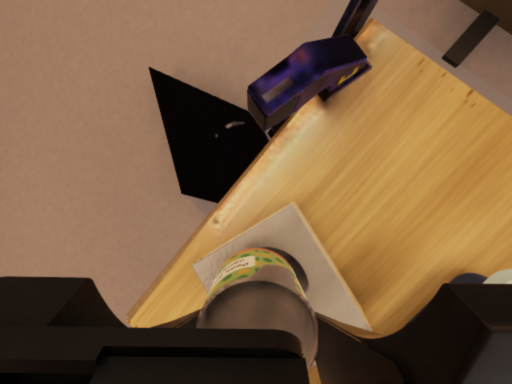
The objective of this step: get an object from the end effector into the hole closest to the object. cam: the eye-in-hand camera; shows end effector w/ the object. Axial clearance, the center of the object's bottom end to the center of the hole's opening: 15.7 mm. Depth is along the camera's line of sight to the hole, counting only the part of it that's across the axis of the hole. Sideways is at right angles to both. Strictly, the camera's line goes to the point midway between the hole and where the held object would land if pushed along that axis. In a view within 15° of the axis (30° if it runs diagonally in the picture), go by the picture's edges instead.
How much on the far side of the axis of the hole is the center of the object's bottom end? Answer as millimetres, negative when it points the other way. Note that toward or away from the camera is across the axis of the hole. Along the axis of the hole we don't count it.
-1.9

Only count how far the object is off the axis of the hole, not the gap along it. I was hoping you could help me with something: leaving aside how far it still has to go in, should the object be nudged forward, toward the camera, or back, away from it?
back

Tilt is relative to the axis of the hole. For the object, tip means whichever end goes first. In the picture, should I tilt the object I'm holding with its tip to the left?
No

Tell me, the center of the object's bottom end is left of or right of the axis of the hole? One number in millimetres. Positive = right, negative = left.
-7.5

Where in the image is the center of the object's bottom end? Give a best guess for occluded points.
[255, 288]

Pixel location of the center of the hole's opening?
[267, 287]

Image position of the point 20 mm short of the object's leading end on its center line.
[256, 302]

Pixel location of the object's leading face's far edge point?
[240, 326]

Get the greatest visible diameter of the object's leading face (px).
84

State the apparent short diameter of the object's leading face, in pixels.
80

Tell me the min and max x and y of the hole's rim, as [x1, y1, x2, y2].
[228, 247, 309, 328]

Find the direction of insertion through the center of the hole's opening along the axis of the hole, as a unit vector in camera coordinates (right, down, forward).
[0.18, -0.02, 0.98]

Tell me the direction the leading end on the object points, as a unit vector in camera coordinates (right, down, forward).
[-0.01, -0.07, 1.00]

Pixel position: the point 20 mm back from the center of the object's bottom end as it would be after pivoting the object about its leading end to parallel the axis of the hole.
[250, 300]

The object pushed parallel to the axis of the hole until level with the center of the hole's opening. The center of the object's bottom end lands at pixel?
[259, 281]
